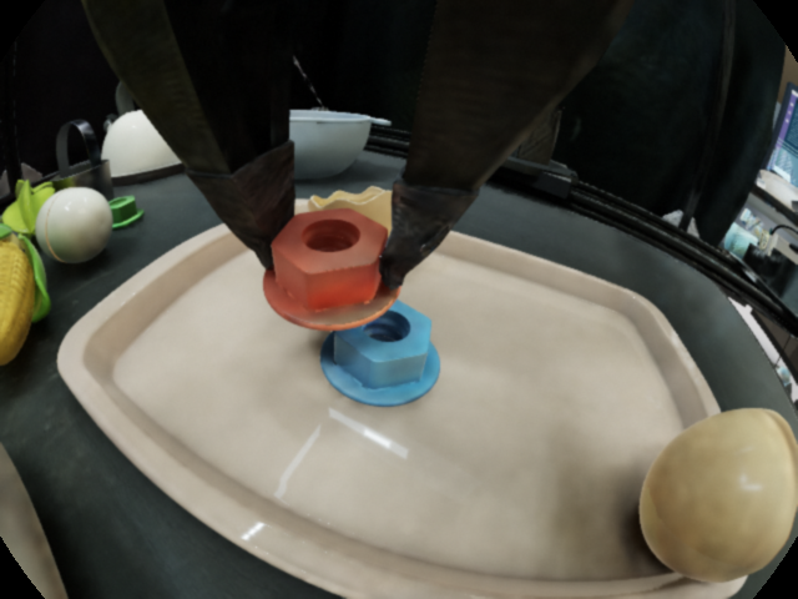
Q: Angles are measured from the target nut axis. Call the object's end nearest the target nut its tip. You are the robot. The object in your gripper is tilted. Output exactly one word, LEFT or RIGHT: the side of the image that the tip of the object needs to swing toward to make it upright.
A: LEFT

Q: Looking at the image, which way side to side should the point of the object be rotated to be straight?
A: Left

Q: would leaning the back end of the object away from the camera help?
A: yes

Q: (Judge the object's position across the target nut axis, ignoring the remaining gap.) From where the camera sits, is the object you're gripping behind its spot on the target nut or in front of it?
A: Behind

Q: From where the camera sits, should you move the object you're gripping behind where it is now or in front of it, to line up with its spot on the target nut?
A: In front

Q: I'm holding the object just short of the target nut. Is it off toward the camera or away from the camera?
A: It's off away from the camera.

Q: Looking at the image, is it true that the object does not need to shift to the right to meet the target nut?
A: No

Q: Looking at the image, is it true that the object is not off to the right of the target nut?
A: Yes
